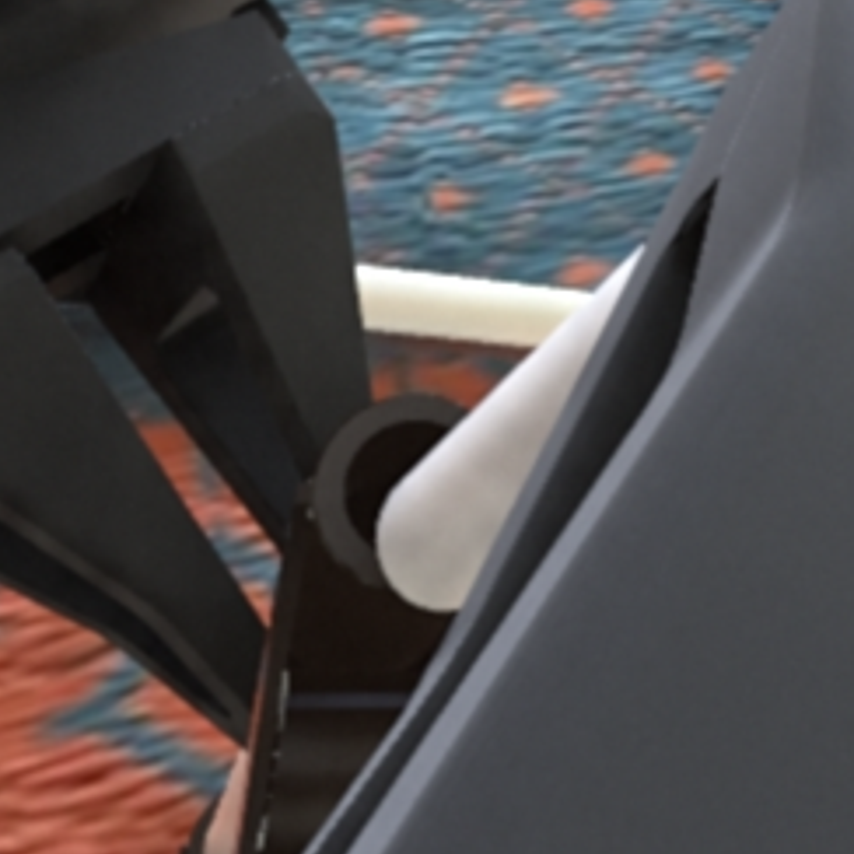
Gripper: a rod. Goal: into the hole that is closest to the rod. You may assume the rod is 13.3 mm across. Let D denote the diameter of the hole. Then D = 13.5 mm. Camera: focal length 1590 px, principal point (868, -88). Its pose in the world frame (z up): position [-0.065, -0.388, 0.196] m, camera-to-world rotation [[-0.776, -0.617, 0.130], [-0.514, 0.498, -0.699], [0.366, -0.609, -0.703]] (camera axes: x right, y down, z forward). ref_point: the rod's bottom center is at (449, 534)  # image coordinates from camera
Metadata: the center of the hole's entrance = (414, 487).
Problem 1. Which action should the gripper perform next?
Tilt the rod's upper end 7 degrees left and 5 degrees to the far side, pivoting on its bottom. Move the rod 5.0 mm left and 3.7 mm to the far side. Then push it straight in.
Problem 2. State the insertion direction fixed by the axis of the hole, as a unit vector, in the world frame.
[0.00, 0.00, -1.00]
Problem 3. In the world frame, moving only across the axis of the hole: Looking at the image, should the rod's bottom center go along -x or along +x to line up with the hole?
+x
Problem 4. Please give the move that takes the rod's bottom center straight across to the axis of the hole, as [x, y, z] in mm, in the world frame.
[5.9, -2.1, 0.0]
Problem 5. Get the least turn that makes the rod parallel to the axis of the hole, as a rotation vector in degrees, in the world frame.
[3, 8, 0]
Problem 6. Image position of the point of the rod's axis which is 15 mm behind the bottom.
(491, 500)
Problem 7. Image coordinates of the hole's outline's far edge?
(446, 426)
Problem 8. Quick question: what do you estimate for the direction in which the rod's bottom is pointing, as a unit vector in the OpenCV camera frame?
[-0.45, 0.49, 0.75]
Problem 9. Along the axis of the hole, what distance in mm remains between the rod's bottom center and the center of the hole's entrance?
2.9 mm
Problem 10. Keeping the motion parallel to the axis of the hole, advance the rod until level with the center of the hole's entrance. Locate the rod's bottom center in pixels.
(443, 544)
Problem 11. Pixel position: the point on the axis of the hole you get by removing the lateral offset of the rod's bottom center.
(419, 476)
